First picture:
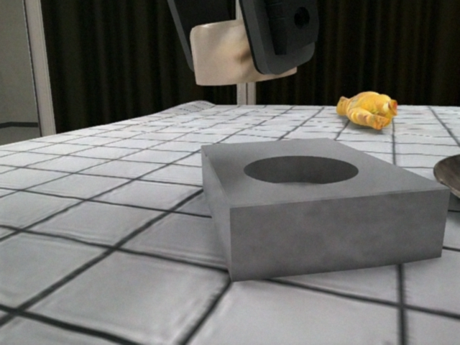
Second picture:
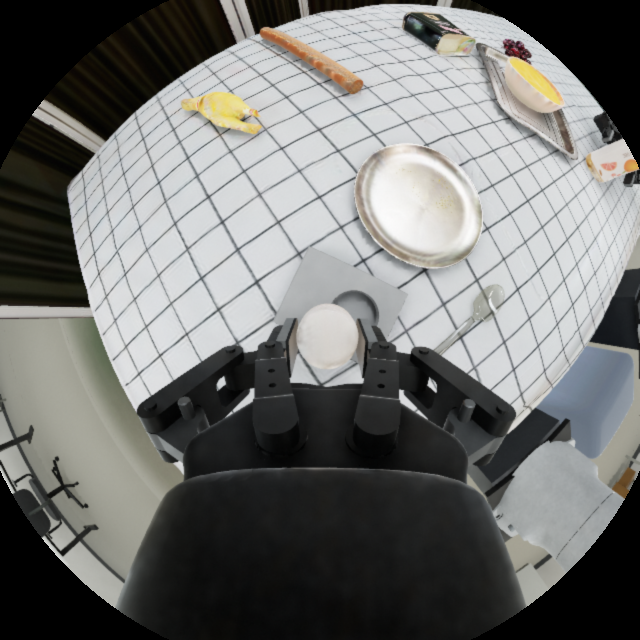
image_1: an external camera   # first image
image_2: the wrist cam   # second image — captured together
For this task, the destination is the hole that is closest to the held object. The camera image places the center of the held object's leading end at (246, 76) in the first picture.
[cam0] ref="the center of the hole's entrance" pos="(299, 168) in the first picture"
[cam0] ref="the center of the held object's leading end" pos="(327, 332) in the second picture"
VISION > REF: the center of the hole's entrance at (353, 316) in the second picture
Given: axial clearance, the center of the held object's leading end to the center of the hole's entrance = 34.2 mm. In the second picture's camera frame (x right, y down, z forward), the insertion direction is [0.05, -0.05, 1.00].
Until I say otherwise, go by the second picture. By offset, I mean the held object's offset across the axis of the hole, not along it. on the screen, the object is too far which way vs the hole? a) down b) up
a

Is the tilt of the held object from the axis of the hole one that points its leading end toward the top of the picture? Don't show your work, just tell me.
yes
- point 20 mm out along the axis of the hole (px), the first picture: (300, 115)
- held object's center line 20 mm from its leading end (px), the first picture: (240, 21)
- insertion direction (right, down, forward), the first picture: [0.03, 0.96, 0.27]
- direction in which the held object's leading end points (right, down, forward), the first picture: [0.12, 0.93, 0.35]
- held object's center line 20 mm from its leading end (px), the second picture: (327, 340)
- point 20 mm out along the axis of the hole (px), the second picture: (356, 318)
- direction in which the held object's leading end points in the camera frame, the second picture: [0.03, -0.17, 0.98]
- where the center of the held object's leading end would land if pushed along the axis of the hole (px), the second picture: (328, 328)
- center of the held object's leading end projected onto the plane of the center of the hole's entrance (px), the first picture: (247, 162)
